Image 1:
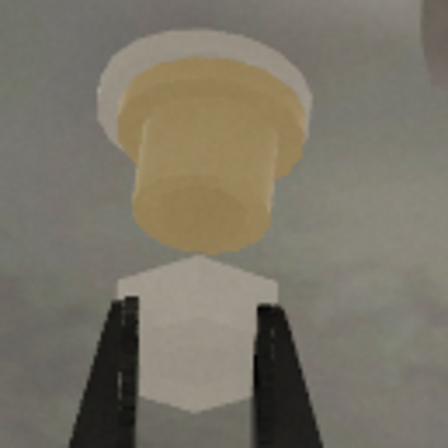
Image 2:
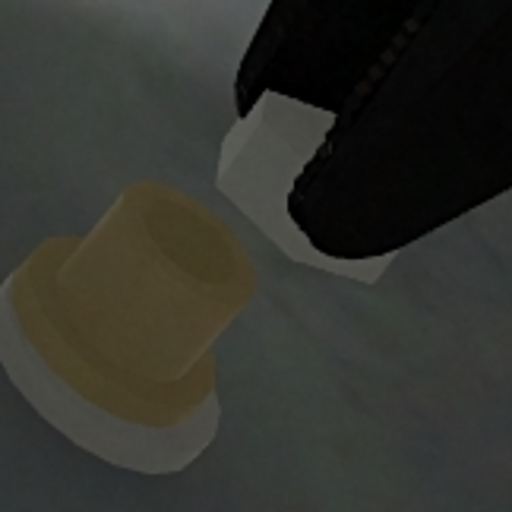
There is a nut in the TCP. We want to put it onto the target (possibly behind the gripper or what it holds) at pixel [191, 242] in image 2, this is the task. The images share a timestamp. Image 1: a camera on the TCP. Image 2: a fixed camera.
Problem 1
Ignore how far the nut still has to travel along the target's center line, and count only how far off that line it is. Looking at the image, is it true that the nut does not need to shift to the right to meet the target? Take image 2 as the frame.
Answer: Yes
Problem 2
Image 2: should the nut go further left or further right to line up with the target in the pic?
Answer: further left
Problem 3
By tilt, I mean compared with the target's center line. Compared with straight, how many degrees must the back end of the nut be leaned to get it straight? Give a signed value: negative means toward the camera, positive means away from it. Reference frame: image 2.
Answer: -3°
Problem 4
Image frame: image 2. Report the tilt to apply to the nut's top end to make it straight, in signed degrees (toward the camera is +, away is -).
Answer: +3°
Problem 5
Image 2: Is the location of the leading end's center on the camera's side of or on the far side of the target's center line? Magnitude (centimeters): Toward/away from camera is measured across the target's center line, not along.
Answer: Far side, 0.4 cm
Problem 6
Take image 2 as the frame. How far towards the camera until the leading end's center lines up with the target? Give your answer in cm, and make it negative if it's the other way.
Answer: 0.4
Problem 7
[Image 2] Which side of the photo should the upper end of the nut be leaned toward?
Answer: The right.
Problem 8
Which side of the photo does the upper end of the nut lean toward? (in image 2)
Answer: The left.
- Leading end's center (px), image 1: [196, 306]
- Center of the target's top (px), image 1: [200, 215]
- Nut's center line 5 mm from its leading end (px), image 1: [196, 366]
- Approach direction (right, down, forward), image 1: [0.08, -0.77, 0.64]
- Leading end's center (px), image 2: [297, 212]
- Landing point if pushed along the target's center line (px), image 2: [254, 260]
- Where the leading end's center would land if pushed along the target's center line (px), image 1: [202, 255]
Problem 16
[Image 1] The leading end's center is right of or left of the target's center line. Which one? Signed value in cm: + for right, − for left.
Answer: 0.0
